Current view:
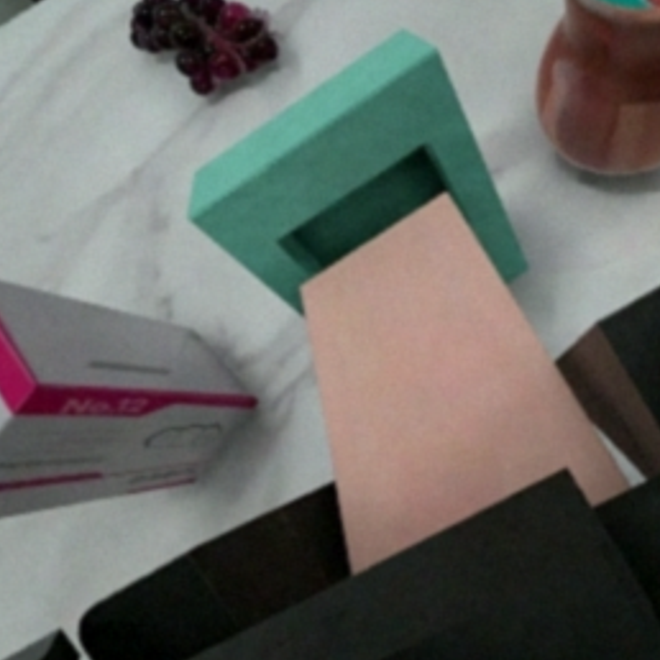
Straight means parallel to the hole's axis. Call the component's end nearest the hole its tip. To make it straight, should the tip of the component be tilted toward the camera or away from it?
The tip should be tilted 6.9° away from the camera.

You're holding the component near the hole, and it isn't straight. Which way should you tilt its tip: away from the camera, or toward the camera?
away

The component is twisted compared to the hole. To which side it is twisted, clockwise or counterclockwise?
Counterclockwise

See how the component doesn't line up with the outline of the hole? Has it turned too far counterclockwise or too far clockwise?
counterclockwise

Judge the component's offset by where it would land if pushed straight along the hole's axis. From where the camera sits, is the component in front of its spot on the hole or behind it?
behind

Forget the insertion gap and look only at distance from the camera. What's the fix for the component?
Move it toward the camera.

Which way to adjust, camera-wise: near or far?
Near.
